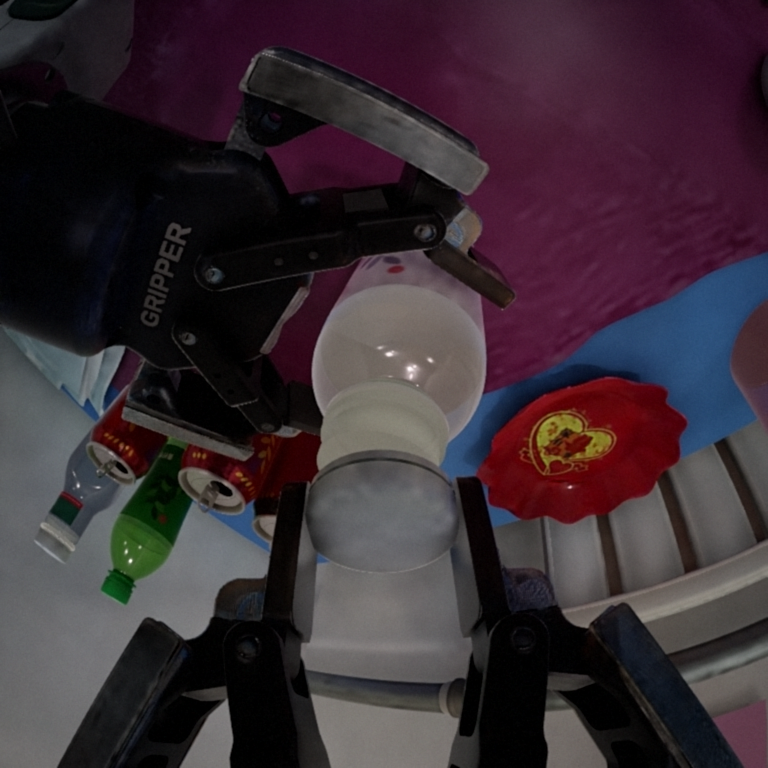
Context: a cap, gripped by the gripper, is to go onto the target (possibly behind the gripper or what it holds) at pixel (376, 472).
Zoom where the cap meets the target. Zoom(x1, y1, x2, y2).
zoom(220, 350, 450, 580)
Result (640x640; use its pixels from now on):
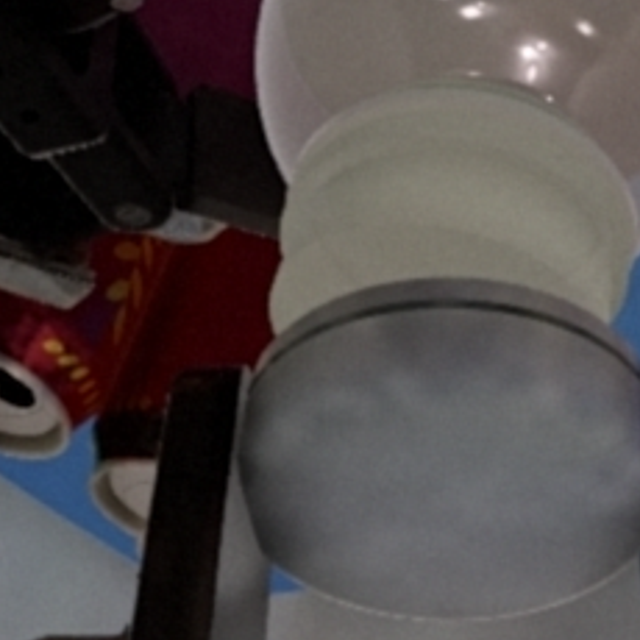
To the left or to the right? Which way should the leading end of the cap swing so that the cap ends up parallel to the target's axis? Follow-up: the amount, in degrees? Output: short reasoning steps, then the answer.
Leading end at (450, 424)
10 mm back along its center line: (449, 508)
If it were straight, that would be at (433, 514)
The difference has a component of 13.6 px to the right
At about 11.08 px/mm, that's 13.6 / 11.08 = 1.2 mm
Its tail end leans asin(1.2 / 10) = 7° that way, so its leading end points to the left
=> right, 7°
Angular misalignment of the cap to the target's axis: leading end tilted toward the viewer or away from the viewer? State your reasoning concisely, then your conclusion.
Leading end at (450, 424)
10 mm back along its center line: (449, 508)
If it were straight, that would be at (433, 514)
The difference has a component of 6.8 px toward the viewer
At about 4.96 px/mm, that's 6.8 / 4.96 = 1.4 mm
Its tail end leans asin(1.4 / 10) = 8° that way, so its leading end points away from the viewer
=> away
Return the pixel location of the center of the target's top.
(435, 341)
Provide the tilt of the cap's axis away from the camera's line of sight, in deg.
50°
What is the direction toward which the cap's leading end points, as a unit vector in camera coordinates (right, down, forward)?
[0.01, -0.54, 0.84]
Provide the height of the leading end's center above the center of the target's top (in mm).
9.8 mm
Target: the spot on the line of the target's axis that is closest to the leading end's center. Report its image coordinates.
(419, 420)
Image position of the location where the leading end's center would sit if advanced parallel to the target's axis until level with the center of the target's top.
(464, 345)
